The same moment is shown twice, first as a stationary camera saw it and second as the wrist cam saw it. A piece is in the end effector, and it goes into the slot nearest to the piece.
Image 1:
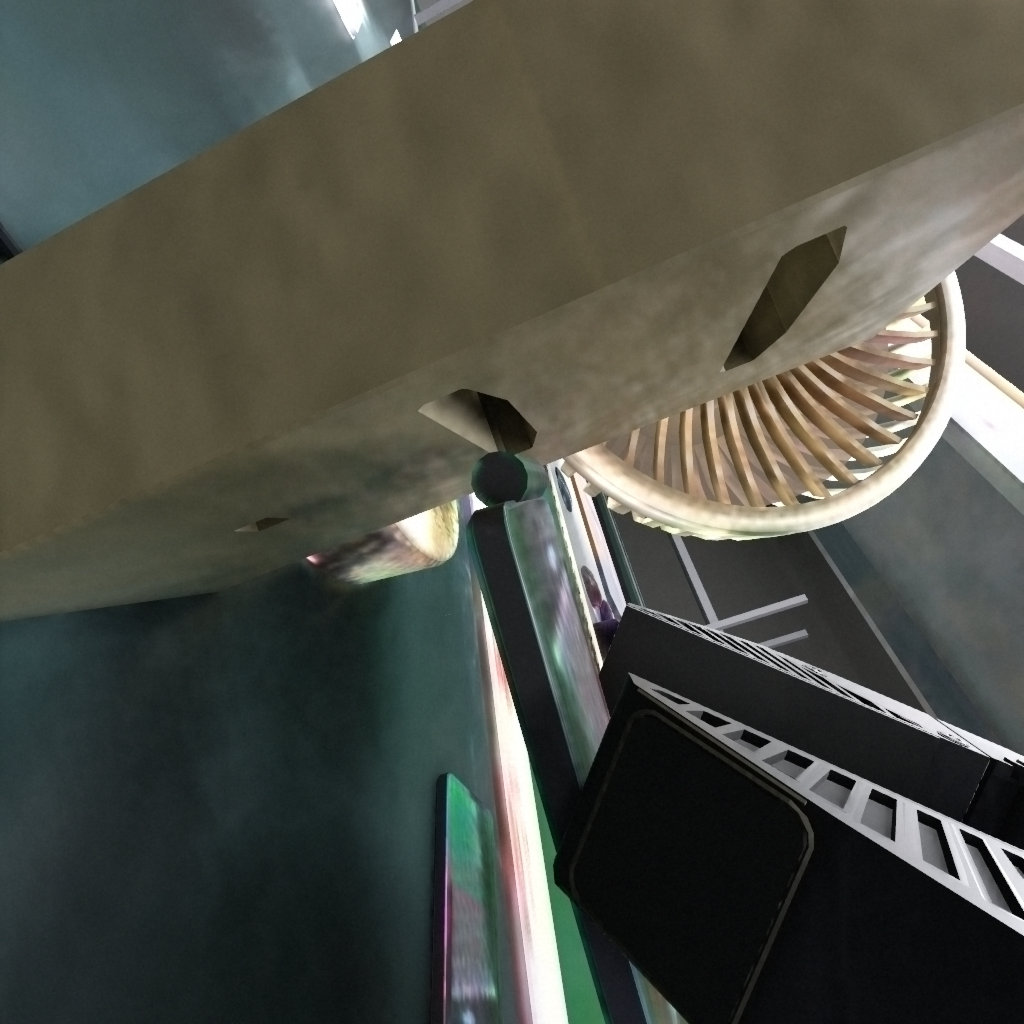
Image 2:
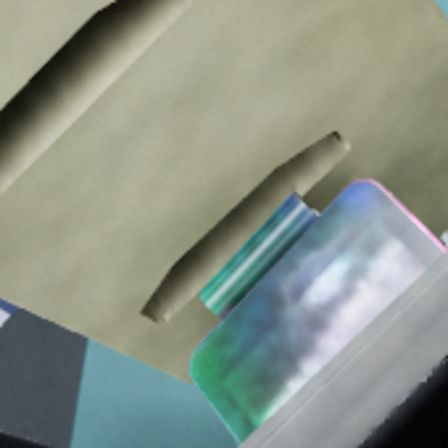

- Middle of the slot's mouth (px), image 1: [496, 429]
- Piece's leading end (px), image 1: [507, 455]
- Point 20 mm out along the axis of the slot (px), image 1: [535, 538]
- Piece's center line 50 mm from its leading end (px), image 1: [587, 734]
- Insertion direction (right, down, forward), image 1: [-0.33, -0.94, 0.11]
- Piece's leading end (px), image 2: [250, 244]
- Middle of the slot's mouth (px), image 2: [240, 228]
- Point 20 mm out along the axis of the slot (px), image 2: [286, 298]
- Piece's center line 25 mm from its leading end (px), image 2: [326, 330]
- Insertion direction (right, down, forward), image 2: [-0.48, -0.70, 0.52]
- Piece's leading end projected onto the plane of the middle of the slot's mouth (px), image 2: [239, 227]
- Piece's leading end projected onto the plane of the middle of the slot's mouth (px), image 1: [497, 429]

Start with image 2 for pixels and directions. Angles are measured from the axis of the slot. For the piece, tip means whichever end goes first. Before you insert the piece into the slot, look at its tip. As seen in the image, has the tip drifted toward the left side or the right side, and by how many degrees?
The left side, 6 degrees

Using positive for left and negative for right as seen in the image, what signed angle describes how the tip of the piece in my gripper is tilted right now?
6°

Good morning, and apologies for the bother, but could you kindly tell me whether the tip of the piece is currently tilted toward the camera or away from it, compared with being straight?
Toward

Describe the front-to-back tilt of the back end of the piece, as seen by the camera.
Leaning away from the camera

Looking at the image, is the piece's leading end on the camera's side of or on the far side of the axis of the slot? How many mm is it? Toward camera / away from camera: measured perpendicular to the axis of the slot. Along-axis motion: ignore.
Camera's side, 0.2 mm

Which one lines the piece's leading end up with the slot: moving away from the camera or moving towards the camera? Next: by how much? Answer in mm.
Away, 0.2 mm

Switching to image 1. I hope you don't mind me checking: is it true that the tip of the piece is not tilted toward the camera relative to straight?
No
